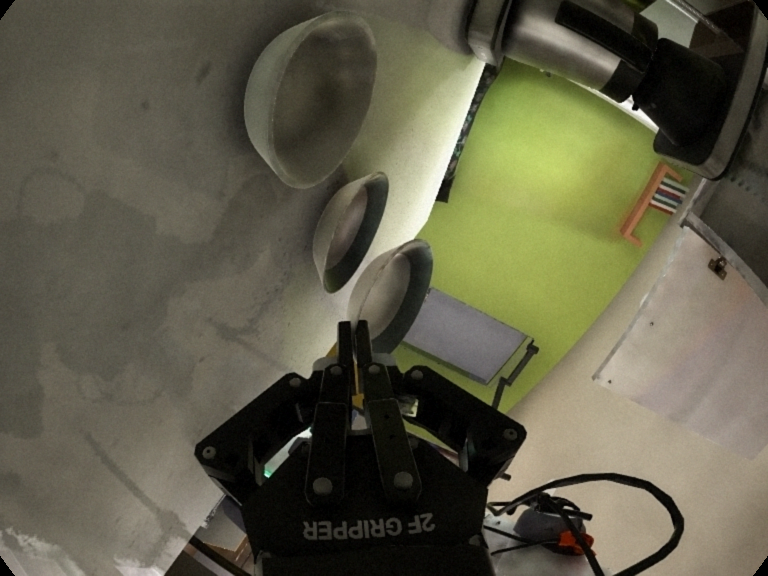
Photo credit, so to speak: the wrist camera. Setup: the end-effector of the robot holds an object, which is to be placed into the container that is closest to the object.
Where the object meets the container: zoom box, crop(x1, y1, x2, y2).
crop(170, 140, 490, 460)
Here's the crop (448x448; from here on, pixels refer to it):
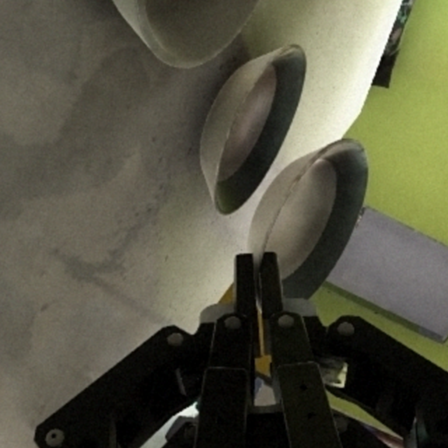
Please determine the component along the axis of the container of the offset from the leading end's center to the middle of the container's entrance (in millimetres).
26.8 mm
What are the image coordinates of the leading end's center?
x=284, y=214
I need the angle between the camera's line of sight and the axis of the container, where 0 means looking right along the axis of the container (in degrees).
74°
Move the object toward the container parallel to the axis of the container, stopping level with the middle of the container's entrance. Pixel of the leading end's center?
x=235, y=190
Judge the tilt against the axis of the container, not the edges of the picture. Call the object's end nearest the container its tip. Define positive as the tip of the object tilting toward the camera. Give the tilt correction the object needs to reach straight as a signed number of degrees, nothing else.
17
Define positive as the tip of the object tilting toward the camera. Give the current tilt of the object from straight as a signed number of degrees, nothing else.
-17
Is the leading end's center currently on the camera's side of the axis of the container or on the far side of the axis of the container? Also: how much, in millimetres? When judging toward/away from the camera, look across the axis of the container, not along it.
Hard to tell from this view: somewhere between 4.0 mm to the camera's side and 6.0 mm to the far side. A closer look or another angle would help.
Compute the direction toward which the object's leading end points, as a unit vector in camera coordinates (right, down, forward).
[-0.81, -0.39, 0.43]
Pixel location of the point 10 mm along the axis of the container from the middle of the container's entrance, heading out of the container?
x=282, y=139
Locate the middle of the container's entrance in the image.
x=264, y=130
